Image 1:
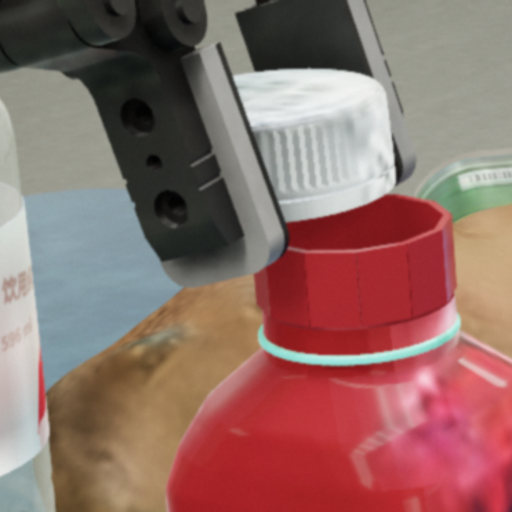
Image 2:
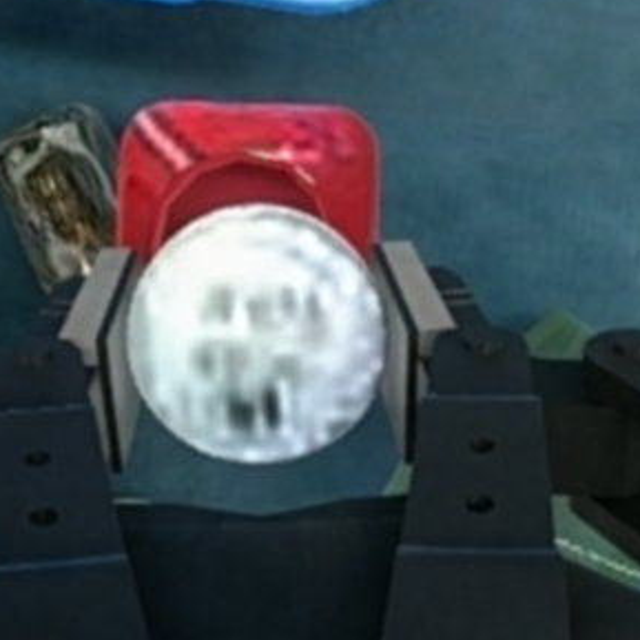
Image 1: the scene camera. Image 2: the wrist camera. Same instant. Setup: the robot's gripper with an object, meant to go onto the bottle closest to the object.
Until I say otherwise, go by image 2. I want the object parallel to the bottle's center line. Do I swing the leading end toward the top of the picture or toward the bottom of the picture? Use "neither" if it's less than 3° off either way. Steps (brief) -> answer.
Leading end at [258, 323]
10 mm back along its center line: [258, 335]
If it were straight, that would be at [258, 333]
The difference has a component of 1.3 px toward the bottom of the picture
At about 6.22 px/mm, that's 1.3 / 6.22 = 0.2 mm
Its back end leans asin(0.2 / 10) = 1° that way, so its leading end points toward the top of the picture
So: neither

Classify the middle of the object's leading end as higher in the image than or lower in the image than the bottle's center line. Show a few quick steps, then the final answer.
Leading end at [258, 323], bottle at [242, 248]
Gap along the axis ≈ 5.6 mm
Pushed straight on, it lands at [259, 317]
Its miss has a component of 68.6 px toward the bottom of the picture
Scale that way ≈ 5.68 px/mm
Offset = 68.6 / 5.68 = 12.1 mm
So: Lower

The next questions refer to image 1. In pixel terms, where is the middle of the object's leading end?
[279, 190]

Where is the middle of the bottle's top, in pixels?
[351, 222]

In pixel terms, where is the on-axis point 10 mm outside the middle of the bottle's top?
[346, 166]

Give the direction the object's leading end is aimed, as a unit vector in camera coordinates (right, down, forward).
[0.10, 0.95, 0.30]

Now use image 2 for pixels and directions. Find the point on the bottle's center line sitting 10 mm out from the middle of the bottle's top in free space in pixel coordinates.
[240, 254]

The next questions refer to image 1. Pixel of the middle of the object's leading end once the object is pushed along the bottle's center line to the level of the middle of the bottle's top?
[282, 221]
